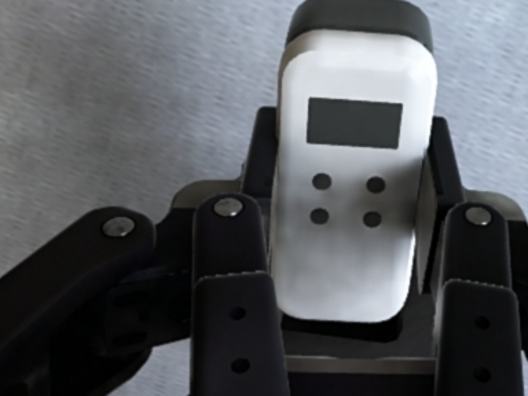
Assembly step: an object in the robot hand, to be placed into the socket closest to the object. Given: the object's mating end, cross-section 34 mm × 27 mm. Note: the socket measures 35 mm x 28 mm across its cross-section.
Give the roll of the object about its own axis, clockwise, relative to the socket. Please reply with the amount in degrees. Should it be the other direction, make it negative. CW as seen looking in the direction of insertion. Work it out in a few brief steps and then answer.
Across its leading end, its midline runs from [291, 280] to [388, 285]
Matched to the socket, that would run from [291, 276] to [388, 288]
So it's rolled about 5° counterclockwise
=> -5
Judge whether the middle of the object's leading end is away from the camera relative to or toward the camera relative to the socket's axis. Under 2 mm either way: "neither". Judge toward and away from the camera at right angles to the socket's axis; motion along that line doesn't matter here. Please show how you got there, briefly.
Leading end at [340, 282], socket at [341, 288]
Gap along the axis ≈ 6.3 mm
Pushed straight in, it lands at [338, 298]
Its miss has a component of 10.2 px toward the camera
Scale that way ≈ 3.32 px/mm
Offset = 10.2 / 3.32 = 3.1 mm
=> toward
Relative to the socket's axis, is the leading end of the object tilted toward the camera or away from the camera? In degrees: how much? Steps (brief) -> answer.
Leading end at [340, 282]
50 mm back along its center line: [353, 128]
If it were straight, that would be at [353, 140]
The difference has a component of 12.6 px away from the camera
At about 2.99 px/mm, that's 12.6 / 2.99 = 4.2 mm
Its tail end leans asin(4.2 / 50) = 5° that way, so its leading end points toward the camera
=> toward, 5 degrees
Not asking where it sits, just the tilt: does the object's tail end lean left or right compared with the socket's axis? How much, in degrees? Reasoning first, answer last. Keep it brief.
Leading end at [340, 282]
50 mm back along its center line: [353, 128]
If it were straight, that would be at [353, 140]
The difference has a component of 1.5 px left
At about 4.26 px/mm, that's 1.5 / 4.26 = 0.4 mm
Its tail end leans asin(0.4 / 50) = 0° that way
=> 0 degrees
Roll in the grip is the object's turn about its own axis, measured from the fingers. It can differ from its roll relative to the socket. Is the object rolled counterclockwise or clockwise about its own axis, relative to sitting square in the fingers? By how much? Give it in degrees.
clockwise, 3 degrees
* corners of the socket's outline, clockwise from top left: [288, 237], [408, 253], [401, 345], [265, 327]
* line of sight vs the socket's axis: 36 degrees
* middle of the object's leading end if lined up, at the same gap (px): [342, 272]
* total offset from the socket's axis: 3.1 mm
